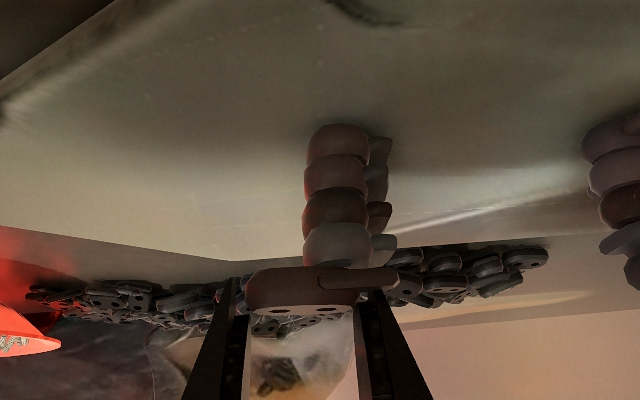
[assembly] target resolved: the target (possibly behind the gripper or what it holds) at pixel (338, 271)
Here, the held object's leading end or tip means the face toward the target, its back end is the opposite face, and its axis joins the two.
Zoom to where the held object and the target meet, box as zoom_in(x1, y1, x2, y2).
zoom_in(150, 130, 420, 400)
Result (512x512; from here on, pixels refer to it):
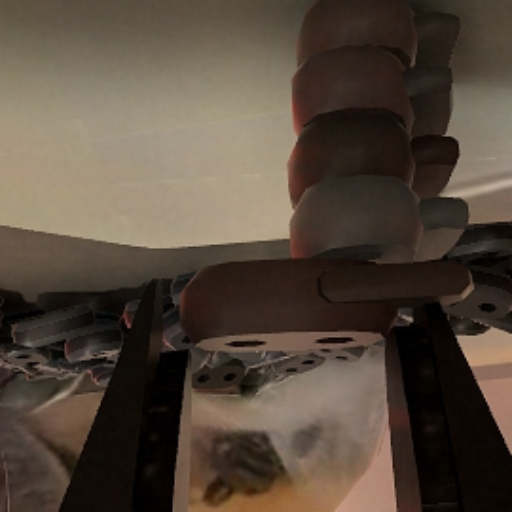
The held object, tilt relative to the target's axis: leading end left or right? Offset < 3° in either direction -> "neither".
neither
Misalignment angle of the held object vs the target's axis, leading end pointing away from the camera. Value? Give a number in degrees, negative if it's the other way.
-0.1
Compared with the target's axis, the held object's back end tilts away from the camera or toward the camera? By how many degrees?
0.1° away
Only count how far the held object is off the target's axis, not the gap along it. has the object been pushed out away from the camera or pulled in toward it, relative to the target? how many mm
pulled in toward the camera, 3.1 mm
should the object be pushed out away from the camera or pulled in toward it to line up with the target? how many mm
pushed out away from the camera, 3.1 mm
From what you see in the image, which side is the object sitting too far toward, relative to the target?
The left
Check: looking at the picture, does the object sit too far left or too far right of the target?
Too far left
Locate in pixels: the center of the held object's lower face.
(288, 272)
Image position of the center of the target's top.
(357, 267)
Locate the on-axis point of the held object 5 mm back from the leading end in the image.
(289, 320)
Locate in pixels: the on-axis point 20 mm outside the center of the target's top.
(374, 464)
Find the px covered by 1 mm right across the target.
9.3
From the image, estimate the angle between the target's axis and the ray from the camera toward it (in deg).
77.1
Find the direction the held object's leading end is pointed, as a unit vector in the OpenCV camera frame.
[-0.05, -0.93, 0.36]
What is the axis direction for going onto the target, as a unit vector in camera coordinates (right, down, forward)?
[-0.07, -0.93, 0.36]
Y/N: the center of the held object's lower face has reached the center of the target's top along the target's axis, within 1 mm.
Yes
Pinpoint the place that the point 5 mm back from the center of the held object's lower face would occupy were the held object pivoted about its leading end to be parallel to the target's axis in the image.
(291, 320)
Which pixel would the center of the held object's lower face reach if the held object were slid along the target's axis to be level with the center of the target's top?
(287, 265)
